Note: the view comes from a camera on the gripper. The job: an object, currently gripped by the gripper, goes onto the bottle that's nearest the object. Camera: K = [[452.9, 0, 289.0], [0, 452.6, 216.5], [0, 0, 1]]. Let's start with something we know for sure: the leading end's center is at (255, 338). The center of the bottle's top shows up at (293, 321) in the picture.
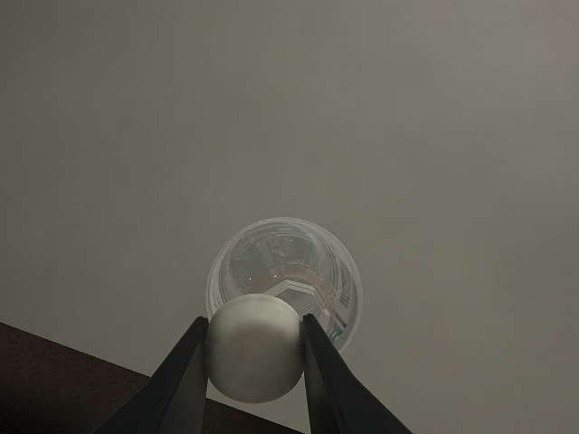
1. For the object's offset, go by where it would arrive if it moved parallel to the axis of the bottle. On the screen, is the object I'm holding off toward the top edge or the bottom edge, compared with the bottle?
bottom
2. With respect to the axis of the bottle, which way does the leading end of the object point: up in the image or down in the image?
up
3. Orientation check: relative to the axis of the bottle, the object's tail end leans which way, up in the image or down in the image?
down
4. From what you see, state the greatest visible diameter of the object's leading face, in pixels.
99 px
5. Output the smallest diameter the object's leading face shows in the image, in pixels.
86 px
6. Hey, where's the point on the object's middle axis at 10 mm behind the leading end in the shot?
(255, 358)
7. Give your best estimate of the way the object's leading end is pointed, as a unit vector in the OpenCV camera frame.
[-0.06, -0.28, 0.96]
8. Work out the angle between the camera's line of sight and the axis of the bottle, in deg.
13 degrees
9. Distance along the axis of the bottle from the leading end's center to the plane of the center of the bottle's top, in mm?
Hard to tell when looking along the axis: roughly 3 to 19 mm. A side view would settle it.
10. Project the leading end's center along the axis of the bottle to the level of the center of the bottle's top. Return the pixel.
(256, 331)
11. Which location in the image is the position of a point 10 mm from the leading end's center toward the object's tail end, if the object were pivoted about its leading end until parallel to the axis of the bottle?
(255, 347)
